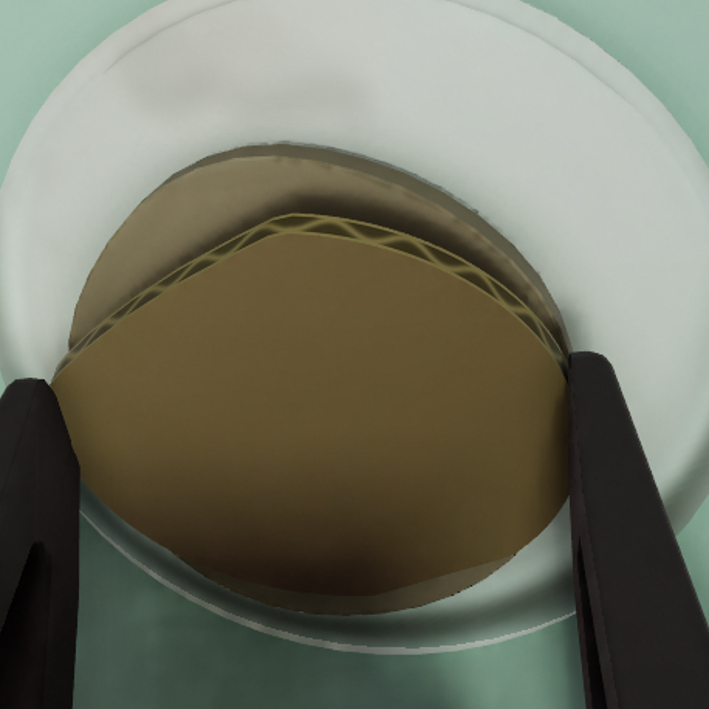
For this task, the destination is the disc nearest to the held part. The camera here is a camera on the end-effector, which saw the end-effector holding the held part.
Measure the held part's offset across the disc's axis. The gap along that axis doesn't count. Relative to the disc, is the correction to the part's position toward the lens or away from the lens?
Away from the lens
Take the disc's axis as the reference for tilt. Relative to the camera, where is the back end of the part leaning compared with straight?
Away from the camera
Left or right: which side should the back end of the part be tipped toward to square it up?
Left
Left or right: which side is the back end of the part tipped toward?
Right
